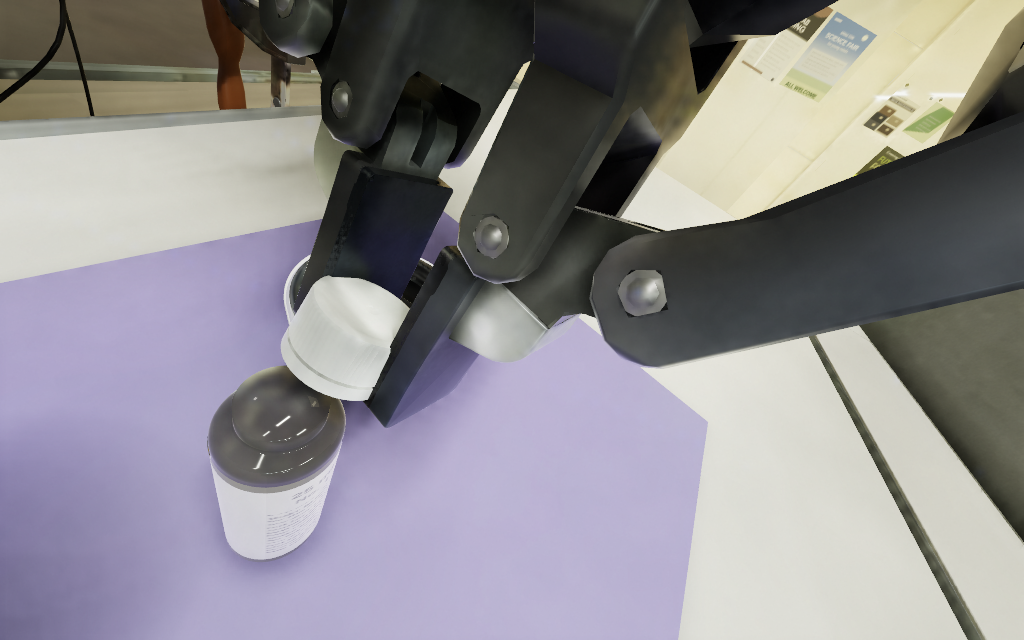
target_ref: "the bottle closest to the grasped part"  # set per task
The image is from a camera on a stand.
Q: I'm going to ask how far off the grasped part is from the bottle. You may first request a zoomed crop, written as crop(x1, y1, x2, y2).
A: crop(170, 230, 440, 500)
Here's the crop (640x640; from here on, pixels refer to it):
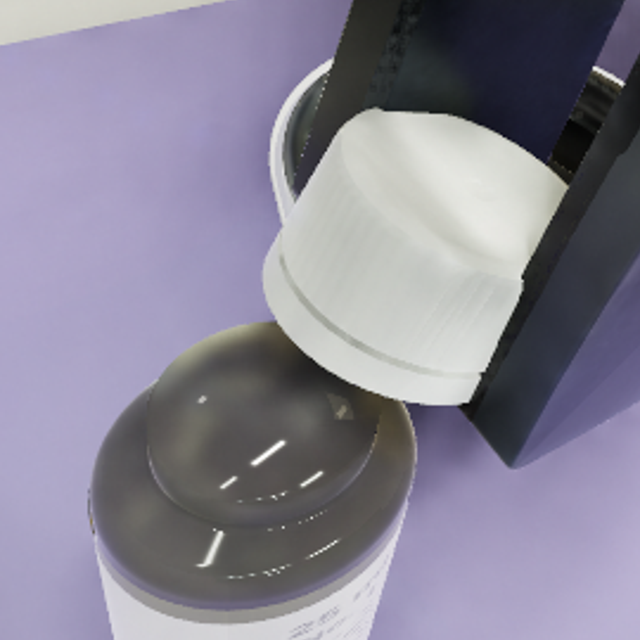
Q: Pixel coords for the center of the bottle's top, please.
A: (271, 402)
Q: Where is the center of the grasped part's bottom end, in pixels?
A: (404, 307)
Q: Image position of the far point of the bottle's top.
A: (288, 320)
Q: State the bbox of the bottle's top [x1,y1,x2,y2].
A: [147, 322, 380, 494]
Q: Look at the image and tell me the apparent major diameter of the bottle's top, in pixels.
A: 237 px
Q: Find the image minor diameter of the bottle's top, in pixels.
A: 171 px
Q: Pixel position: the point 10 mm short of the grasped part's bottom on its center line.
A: (460, 219)
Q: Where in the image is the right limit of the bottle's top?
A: (382, 405)
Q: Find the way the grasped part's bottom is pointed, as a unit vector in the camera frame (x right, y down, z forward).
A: [-0.60, 0.74, 0.32]
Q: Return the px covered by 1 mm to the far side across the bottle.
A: 11.1
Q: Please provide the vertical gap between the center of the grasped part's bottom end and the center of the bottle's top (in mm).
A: 6.9 mm
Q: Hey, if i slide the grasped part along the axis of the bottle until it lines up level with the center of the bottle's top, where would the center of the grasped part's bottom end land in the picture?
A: (394, 354)
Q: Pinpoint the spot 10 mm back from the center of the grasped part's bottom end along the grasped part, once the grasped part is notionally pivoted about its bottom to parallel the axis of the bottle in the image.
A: (422, 229)
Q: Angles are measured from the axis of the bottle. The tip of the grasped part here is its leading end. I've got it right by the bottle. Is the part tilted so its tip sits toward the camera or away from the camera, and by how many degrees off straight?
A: Tip toward the camera, 12.4°
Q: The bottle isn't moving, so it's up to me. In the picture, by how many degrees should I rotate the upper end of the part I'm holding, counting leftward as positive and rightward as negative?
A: 16.2°
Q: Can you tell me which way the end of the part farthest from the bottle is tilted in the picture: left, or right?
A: Right
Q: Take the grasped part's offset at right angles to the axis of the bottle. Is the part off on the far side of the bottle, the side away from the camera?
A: Yes
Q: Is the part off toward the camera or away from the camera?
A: away from the camera
